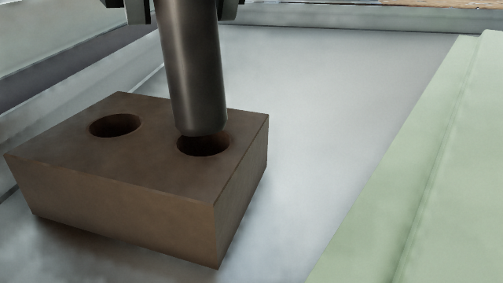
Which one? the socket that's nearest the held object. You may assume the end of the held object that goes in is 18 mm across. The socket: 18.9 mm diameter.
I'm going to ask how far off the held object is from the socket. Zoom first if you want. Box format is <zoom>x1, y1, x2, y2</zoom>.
<zoom>100, 0, 350, 250</zoom>
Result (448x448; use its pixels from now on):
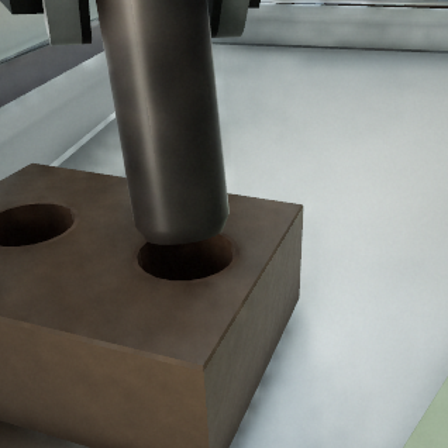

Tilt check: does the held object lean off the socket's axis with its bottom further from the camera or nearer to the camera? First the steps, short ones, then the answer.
If it were straight, the held object would be seen about 61° from end-on
It's seen about 75° from end-on
Its back end leans 75 - 61 = 14° further from the camera, so its bottom points nearer to the camera
=> nearer

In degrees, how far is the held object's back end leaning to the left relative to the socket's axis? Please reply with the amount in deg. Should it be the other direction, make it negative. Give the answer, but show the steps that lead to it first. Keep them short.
Bottom at (184, 233)
30 mm back along its center line: (161, 68)
If it were straight, that would be at (170, 72)
The difference has a component of 9.2 px to the left
At about 6.02 px/mm, that's 9.2 / 6.02 = 1.5 mm
Its back end leans asin(1.5 / 30) = 3° that way, so its bottom points to the right
=> +3

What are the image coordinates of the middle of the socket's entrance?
(186, 253)

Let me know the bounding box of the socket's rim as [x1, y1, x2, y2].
[137, 229, 234, 280]

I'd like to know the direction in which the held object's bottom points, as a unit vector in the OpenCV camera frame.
[0.08, 0.95, 0.31]

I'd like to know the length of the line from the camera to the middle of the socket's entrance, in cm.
10.8 cm

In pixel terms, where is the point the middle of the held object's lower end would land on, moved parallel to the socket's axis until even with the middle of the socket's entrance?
(186, 253)
